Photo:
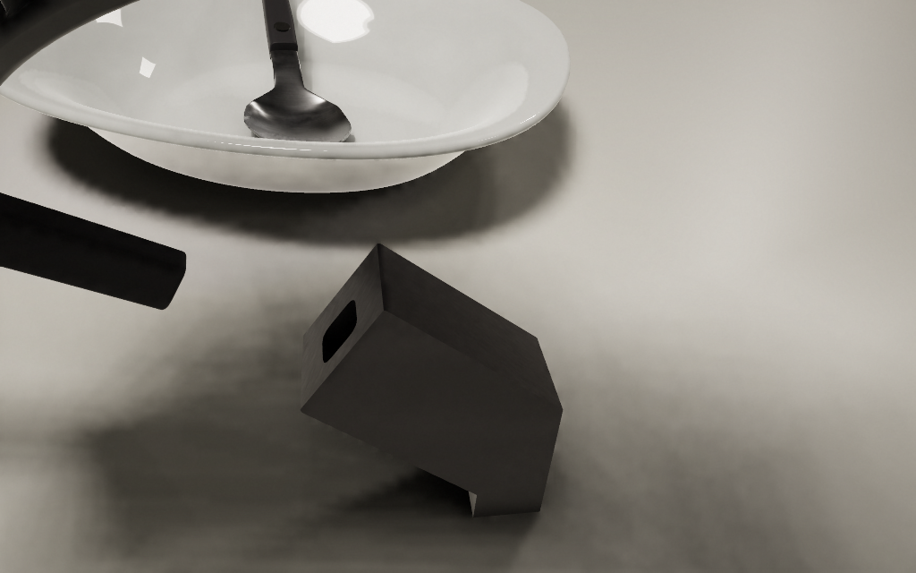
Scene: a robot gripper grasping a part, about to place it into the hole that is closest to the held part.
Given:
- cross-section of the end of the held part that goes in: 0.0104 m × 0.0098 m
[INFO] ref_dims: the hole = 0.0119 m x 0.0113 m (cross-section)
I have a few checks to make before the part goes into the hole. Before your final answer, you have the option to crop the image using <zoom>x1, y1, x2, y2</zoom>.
<zoom>0, 70, 460, 530</zoom>
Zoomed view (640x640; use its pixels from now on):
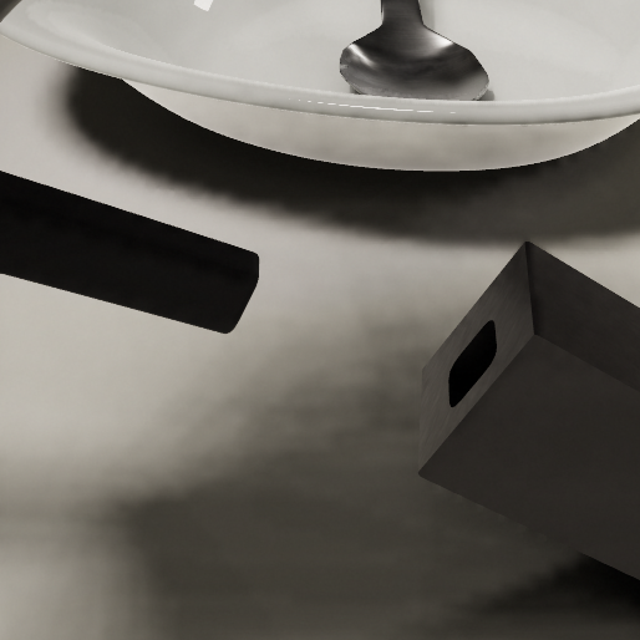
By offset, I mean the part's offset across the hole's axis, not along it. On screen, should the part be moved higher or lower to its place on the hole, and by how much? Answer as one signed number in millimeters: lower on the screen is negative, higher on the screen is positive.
+5.9 mm
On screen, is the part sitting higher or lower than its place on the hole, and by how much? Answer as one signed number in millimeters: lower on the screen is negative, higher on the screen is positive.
-5.9 mm
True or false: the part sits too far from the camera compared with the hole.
False
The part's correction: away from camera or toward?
Away from the camera.
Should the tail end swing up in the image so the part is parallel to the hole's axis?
Yes
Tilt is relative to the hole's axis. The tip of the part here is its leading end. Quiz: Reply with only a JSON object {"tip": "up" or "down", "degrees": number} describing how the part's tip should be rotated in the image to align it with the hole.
{"tip": "down", "degrees": 11}
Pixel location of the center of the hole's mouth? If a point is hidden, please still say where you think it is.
x=472, y=363
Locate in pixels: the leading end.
x=248, y=296
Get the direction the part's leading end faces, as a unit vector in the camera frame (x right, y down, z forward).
[0.85, 0.30, 0.43]
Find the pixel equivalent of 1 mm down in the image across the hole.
7.1
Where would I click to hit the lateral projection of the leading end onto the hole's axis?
x=270, y=255
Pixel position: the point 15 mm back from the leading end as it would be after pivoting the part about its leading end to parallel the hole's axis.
x=135, y=238
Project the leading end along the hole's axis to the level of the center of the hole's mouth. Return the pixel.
x=454, y=401
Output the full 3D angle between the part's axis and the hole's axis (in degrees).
11
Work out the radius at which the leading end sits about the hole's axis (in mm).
6.0
